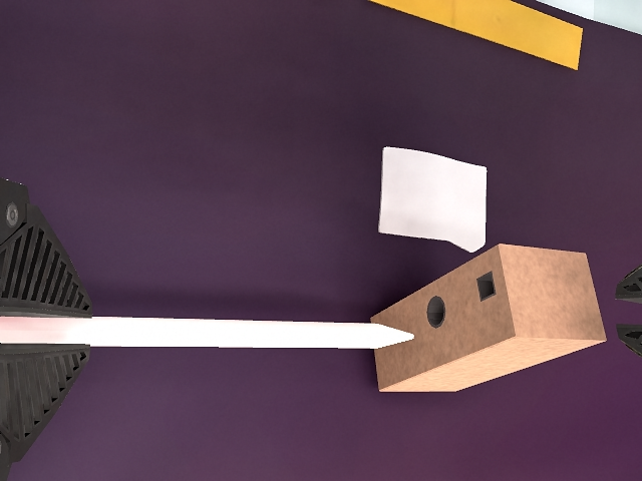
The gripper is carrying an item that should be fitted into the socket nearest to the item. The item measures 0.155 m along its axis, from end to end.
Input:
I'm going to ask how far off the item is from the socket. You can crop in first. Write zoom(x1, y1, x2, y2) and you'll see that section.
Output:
zoom(340, 250, 490, 400)
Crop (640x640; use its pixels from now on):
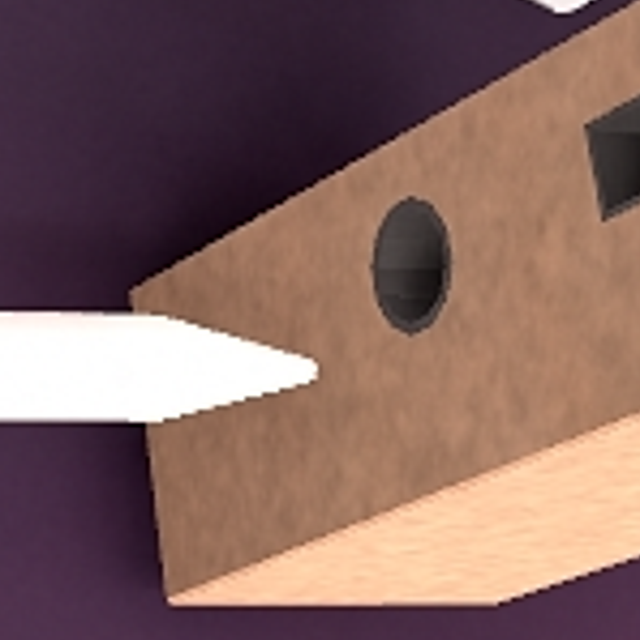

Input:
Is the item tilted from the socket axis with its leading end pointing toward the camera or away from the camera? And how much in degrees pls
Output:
toward, 1°

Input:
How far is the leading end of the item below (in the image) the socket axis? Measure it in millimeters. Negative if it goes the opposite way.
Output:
9.3

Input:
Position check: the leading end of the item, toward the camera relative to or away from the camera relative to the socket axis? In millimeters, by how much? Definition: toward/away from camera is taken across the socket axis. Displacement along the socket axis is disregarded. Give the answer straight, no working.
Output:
toward, 0.6 mm
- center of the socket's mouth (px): (411, 265)
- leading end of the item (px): (314, 370)
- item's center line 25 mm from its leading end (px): (53, 365)
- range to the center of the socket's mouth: 26.9 cm
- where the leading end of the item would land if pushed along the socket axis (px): (412, 373)
